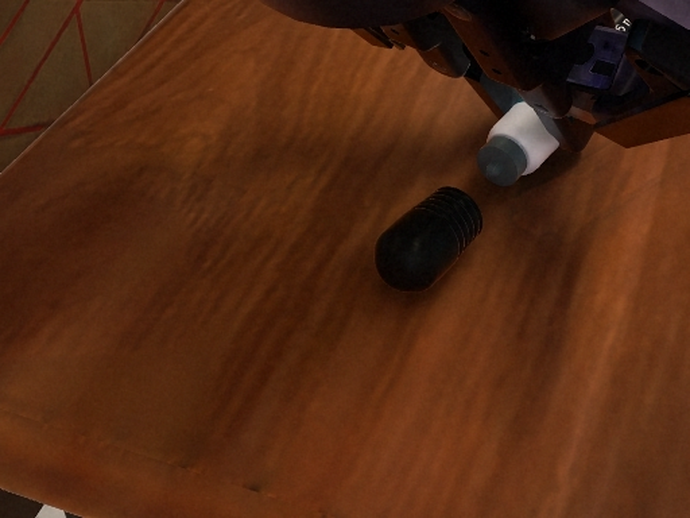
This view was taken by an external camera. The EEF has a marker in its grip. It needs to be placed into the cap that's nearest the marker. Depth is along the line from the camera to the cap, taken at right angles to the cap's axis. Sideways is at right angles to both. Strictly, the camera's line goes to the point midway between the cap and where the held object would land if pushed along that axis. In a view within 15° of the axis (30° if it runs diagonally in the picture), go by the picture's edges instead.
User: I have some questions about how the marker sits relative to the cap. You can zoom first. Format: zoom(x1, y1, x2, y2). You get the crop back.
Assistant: zoom(370, 90, 590, 310)
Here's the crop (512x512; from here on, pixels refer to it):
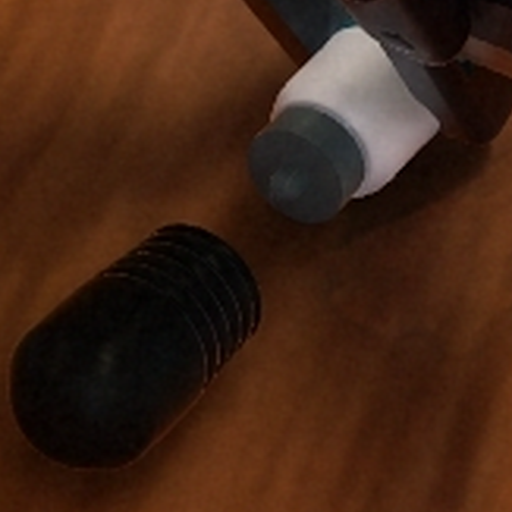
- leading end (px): (277, 195)
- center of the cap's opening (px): (200, 286)
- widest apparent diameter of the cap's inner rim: 130 px
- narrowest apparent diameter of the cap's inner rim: 88 px
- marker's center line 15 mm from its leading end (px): (345, 124)
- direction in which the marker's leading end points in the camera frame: [-0.61, 0.60, -0.53]
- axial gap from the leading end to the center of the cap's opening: 20 mm
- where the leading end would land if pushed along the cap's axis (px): (181, 282)
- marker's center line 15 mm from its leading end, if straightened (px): (343, 133)
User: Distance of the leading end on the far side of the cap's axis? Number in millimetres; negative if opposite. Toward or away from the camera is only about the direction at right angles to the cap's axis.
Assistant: +2
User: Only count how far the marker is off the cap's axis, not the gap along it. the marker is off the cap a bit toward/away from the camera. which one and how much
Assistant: away, 2 mm
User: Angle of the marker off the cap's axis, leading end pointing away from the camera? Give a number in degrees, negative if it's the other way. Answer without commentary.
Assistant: +5
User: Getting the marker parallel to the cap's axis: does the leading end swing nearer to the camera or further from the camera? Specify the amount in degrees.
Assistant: 5° nearer
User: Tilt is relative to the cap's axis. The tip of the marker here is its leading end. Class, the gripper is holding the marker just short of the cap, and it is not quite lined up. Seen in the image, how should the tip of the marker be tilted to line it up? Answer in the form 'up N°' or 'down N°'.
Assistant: up 3°
